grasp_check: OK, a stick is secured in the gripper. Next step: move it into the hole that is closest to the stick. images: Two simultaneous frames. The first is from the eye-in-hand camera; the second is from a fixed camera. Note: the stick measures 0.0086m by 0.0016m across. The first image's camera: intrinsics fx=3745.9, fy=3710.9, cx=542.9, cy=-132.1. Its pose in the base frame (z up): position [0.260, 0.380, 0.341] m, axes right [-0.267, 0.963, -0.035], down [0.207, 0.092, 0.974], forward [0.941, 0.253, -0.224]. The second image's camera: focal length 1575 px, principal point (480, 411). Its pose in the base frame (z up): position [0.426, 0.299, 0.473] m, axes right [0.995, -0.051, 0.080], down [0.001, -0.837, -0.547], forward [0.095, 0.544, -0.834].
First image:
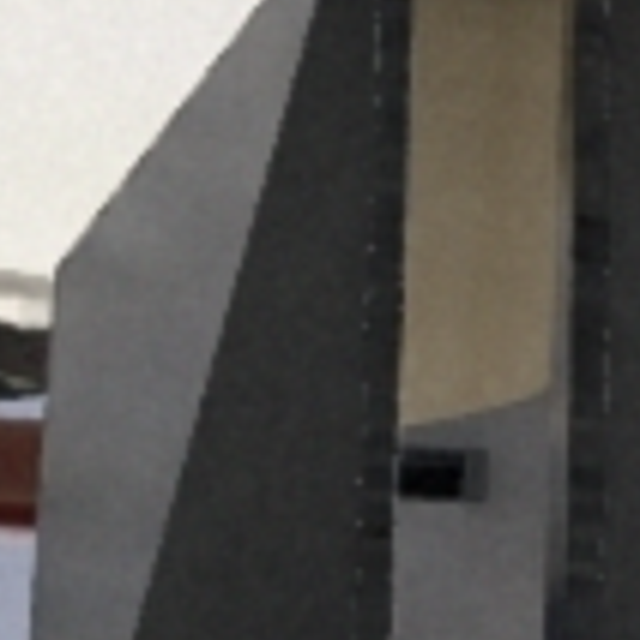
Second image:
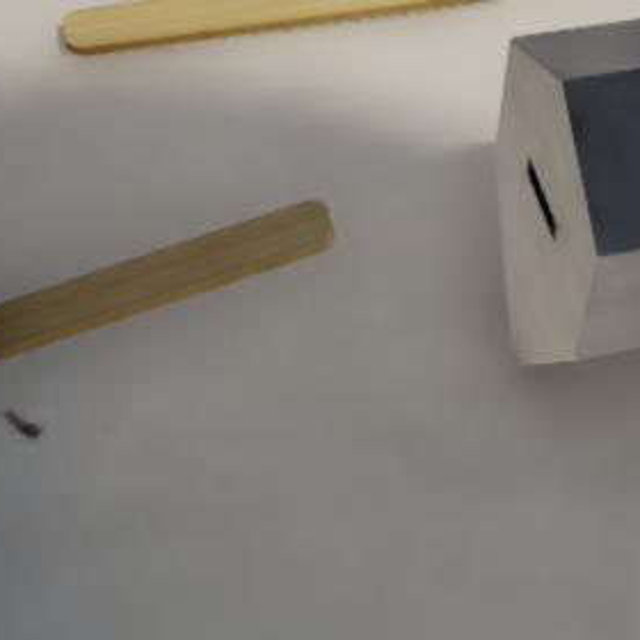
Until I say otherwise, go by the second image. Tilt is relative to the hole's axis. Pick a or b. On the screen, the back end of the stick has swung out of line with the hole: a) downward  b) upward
a
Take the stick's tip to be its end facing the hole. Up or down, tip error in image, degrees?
Up 9°
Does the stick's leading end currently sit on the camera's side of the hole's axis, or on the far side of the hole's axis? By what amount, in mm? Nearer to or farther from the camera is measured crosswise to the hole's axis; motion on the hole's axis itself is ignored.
3.7 mm to the far side
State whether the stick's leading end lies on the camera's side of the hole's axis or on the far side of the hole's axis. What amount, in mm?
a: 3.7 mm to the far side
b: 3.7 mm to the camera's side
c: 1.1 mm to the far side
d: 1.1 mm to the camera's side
a
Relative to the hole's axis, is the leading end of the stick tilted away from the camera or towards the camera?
Towards
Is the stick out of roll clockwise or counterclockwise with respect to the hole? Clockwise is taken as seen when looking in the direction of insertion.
Counterclockwise
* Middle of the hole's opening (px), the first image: (376, 471)
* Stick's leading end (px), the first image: (455, 398)
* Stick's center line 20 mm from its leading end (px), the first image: (468, 237)
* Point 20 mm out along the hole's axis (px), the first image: (374, 444)
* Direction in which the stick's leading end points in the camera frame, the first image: [-0.05, 0.46, 0.89]
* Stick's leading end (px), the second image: (331, 220)
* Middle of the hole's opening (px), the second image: (541, 198)
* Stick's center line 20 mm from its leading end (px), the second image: (172, 273)
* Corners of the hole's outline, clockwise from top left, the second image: (531, 163), (554, 221), (551, 234), (529, 176)
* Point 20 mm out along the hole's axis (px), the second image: (380, 225)
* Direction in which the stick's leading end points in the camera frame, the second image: [0.95, -0.32, 0.01]
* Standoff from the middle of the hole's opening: 25.1 mm
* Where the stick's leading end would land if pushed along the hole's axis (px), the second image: (531, 186)
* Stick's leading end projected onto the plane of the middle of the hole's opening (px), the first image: (447, 438)
